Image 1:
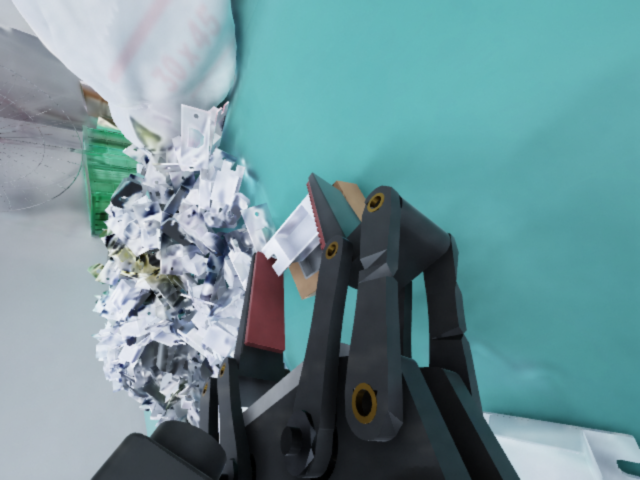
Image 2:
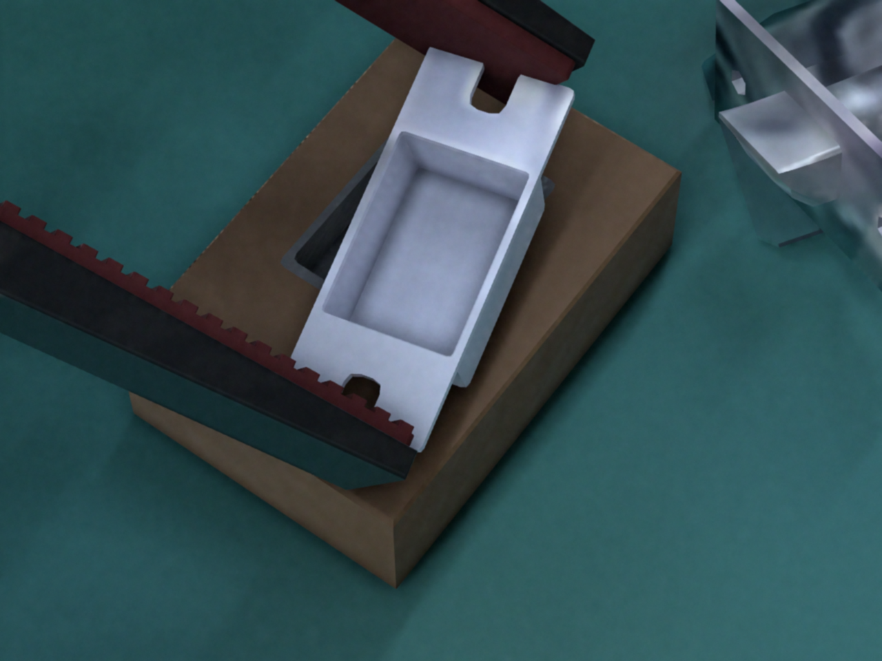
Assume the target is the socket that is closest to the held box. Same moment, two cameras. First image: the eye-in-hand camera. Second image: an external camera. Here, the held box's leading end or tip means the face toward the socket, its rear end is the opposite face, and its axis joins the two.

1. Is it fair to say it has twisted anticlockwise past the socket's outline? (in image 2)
Yes
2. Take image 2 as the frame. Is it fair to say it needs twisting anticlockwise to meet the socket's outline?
No
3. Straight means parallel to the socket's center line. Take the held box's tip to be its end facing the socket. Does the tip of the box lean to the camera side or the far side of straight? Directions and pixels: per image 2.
It leans to the far side, by 10.7°.
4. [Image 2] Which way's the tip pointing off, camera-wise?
Away from the camera.
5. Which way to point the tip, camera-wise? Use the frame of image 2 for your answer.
Toward the camera.
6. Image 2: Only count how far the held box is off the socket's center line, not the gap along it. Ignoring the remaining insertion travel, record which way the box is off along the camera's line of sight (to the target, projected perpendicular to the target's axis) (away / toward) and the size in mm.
Toward, 13.0 mm
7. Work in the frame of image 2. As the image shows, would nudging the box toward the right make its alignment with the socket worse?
Yes
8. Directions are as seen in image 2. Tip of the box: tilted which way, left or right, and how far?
9.6° to the right
